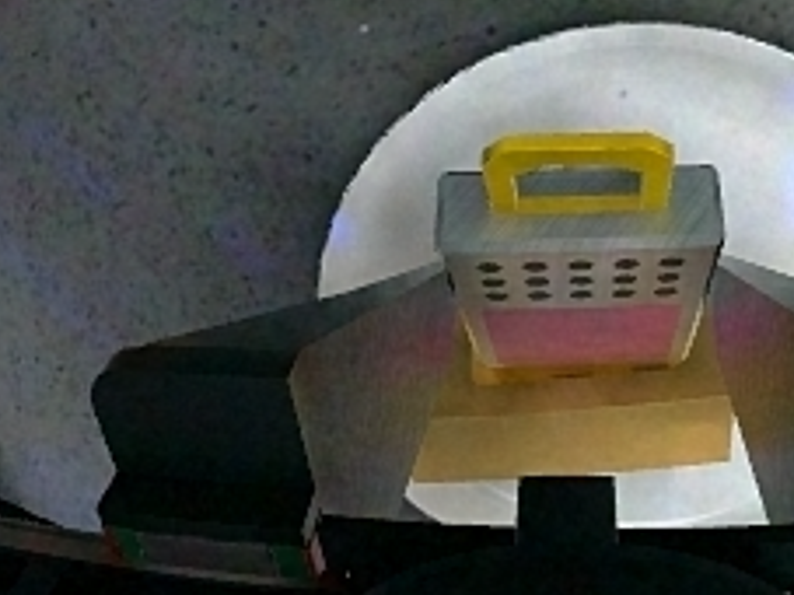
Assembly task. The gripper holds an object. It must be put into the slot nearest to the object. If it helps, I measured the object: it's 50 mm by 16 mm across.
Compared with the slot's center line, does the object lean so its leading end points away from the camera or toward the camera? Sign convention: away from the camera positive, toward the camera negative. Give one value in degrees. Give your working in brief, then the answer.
If it were straight, the object would be seen about 27° from end-on
It's seen about 19° from end-on
Its back end leans 27 - 19 = 8° toward the camera, so its leading end points away from the camera
Final answer: +8
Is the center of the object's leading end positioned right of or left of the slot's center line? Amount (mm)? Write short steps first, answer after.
Leading end at (582, 335), slot at (573, 345)
Gap along the axis ≈ 4.9 mm
Pushed straight in, it lands at (584, 344)
Its miss has a component of 11.5 px right
Scale that way ≈ 4.04 px/mm
Offset = 11.5 / 4.04 = 2.8 mm
Final answer: Right, 2.8 mm
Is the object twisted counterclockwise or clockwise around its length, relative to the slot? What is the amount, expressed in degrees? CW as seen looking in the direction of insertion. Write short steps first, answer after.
Across its leading end, its midline runs from (480, 338) to (684, 332)
Matched to the slot, that would run from (480, 340) to (684, 330)
So it's rolled about 1° clockwise
Final answer: Clockwise, 1°
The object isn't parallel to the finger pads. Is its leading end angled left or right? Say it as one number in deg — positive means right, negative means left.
0
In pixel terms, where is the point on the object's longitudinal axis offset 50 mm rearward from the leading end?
(580, 252)
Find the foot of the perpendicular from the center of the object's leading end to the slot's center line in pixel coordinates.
(570, 336)
